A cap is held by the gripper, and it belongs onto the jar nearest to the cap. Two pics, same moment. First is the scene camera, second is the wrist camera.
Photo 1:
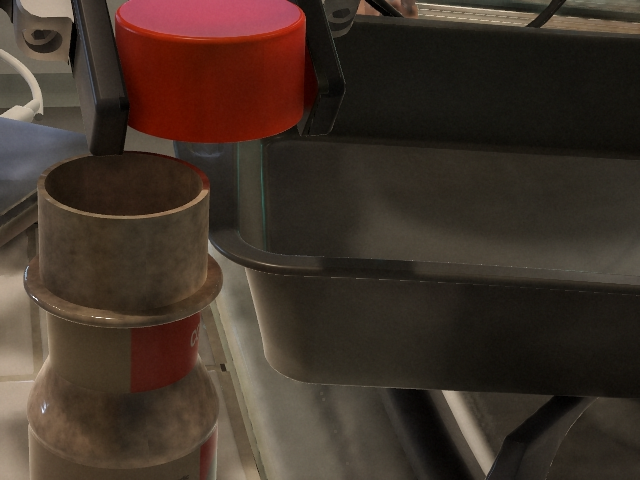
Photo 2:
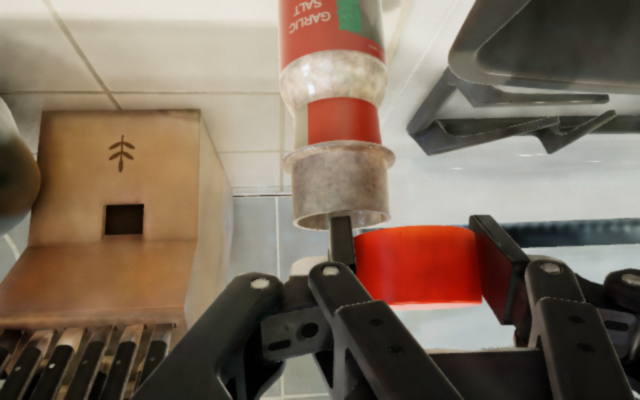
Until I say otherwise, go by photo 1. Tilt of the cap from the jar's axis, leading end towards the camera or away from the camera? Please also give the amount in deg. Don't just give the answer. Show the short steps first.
Leading end at [210, 111]
20 mm back along its center line: [210, 26]
If it were straight, that would be at [213, 27]
The difference has a component of 0.6 px away from the camera
At about 1.36 px/mm, that's 0.6 / 1.36 = 0.4 mm
Its rear end leans asin(0.4 / 20) = 1° that way, so its leading end points towards the camera
So: towards, 1°
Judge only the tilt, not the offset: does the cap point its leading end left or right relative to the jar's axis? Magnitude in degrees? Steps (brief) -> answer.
Leading end at [210, 111]
20 mm back along its center line: [210, 26]
If it were straight, that would be at [213, 27]
The difference has a component of 2.3 px left
At about 4.47 px/mm, that's 2.3 / 4.47 = 0.5 mm
Its rear end leans asin(0.5 / 20) = 1° that way, so its leading end points right
So: right, 1°
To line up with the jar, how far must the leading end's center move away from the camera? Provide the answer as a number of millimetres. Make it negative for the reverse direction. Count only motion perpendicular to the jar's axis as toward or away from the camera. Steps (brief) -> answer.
Photo 1: leading end at [210, 111], jar at [124, 182]
Photo 2: leading end at [410, 238], jar at [342, 221]
Let g be the gap along the axis, d the offset away from photo 1's camera, and s the offset to the right in photo 1
s ≈ 19.1 mm
In photo 1 it looks 16.6 mm out along the axis: 0.92 g + 0.4 d - 0.01 s = 16.6
In photo 2 it looks 7.3 mm out along the axis: 0.98 g - 0.19 d + 0.06 s = 7.3
Solving: g = 10.0 mm, d = 19.0 mm
So: -19.0
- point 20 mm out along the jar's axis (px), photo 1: [124, 97]
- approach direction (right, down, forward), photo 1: [-0.06, 0.90, 0.43]
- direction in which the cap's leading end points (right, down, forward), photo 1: [-0.03, 0.91, 0.41]
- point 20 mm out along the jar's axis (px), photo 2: [345, 274]
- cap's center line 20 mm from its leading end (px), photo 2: [415, 296]
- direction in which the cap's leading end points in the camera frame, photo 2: [-0.03, -0.96, 0.27]
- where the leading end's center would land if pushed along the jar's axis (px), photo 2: [408, 210]
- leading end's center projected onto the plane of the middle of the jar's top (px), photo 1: [209, 152]
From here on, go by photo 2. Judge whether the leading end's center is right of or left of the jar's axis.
right
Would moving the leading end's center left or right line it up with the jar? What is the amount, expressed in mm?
left, 24.4 mm
